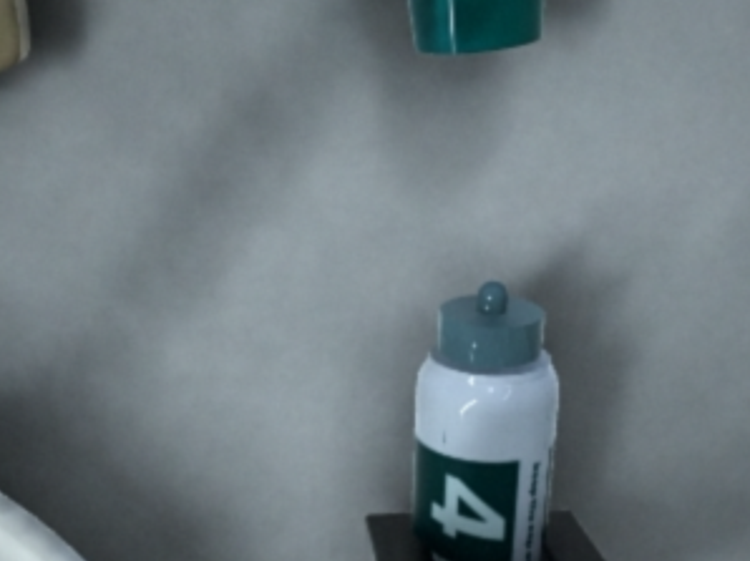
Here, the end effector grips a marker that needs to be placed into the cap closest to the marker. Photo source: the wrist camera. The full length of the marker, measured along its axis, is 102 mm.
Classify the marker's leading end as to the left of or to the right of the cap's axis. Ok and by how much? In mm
right, 0.5 mm
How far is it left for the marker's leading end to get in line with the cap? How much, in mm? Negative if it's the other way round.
0.5
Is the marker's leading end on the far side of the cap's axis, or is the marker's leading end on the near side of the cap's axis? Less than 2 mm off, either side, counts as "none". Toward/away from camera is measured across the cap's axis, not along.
near side
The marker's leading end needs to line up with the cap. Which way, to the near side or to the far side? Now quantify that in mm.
far side, 7.1 mm
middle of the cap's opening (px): [478, 43]
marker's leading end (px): [493, 281]
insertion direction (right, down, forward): [-0.12, -0.92, -0.38]
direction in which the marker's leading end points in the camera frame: [-0.01, -0.92, -0.39]
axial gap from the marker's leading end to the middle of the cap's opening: 26.8 mm
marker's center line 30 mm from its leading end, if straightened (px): [504, 502]
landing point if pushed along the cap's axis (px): [482, 51]
